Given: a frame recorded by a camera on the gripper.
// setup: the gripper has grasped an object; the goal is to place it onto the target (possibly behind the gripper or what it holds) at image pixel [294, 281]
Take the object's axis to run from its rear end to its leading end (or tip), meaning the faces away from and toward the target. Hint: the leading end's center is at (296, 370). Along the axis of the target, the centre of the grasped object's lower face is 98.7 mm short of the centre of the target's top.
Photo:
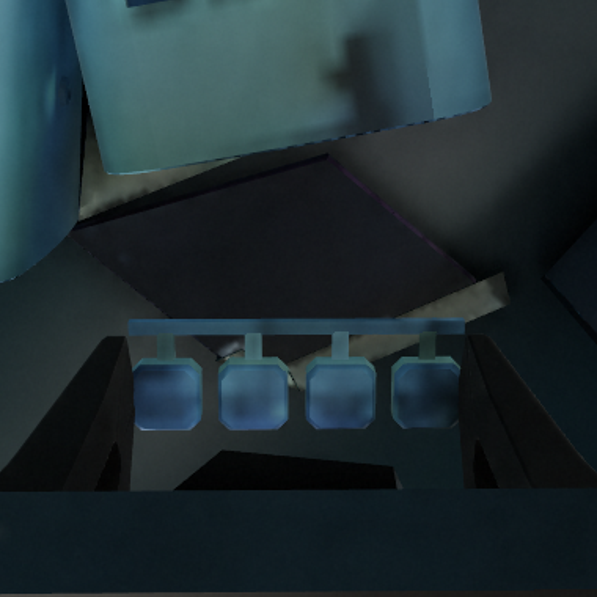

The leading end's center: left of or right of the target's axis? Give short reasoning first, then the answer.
Leading end at (296, 370), target at (294, 281)
Gap along the axis ≈ 98.7 mm
Pushed straight on, it lands at (299, 228)
Its miss has a component of 5.1 px right
Scale that way ≈ 3.97 px/mm
Offset = 5.1 / 3.97 = 1.3 mm
Final answer: right
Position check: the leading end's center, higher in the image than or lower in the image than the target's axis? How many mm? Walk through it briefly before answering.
Leading end at (296, 370), target at (294, 281)
Gap along the axis ≈ 98.7 mm
Pushed straight on, it lands at (299, 228)
Its miss has a component of 53.5 px up in the image
Scale that way ≈ 3.84 px/mm
Offset = 53.5 / 3.84 = 13.9 mm
Final answer: higher, 13.9 mm
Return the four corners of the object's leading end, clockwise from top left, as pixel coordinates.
(129, 318), (462, 317), (459, 420), (132, 422)
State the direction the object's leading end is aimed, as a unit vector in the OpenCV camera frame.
[-0.02, -0.19, 0.98]
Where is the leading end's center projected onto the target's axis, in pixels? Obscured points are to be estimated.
(288, 453)
